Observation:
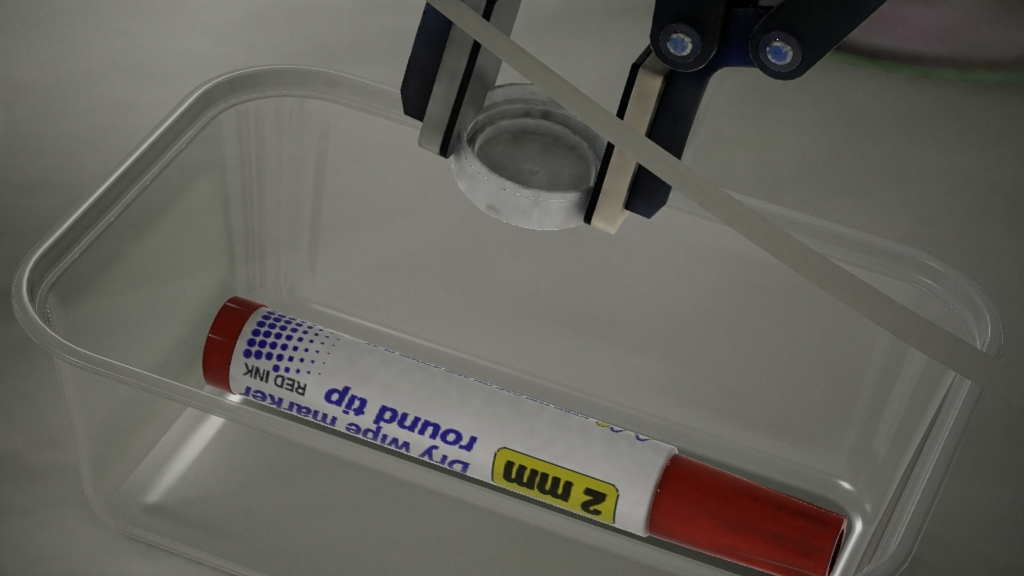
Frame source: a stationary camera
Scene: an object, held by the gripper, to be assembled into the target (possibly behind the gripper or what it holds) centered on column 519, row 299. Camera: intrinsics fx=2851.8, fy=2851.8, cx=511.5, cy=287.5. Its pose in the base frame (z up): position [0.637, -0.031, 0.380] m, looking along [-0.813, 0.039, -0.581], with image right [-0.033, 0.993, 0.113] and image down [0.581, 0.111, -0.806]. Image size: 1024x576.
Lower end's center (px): [531, 174]
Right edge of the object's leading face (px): [611, 192]
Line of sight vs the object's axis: 50 degrees
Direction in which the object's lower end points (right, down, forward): [-0.19, 0.71, 0.68]

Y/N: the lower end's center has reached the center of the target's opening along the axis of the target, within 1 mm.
No
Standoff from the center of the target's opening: 0.0120 m
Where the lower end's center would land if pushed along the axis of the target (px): [524, 225]

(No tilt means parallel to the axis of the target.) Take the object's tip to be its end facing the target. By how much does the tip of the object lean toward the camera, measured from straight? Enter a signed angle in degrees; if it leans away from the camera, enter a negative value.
-7°

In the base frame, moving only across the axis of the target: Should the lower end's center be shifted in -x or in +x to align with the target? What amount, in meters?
0.0246 m +x

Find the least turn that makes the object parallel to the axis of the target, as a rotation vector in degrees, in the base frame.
[5, -7, 0]

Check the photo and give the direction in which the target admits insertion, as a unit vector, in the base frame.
[0.00, 0.00, -1.00]

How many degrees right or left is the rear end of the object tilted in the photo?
5° right.

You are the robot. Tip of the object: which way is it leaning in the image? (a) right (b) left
b

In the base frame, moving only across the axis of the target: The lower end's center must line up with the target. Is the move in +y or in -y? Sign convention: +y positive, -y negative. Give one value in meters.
-0.0001

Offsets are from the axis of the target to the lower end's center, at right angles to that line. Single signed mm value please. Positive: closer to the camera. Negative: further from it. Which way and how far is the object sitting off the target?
-24.6

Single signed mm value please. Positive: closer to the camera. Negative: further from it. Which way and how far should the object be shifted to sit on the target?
24.6

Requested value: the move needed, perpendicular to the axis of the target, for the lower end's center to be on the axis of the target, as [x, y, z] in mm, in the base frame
[24.6, -0.1, 0.0]
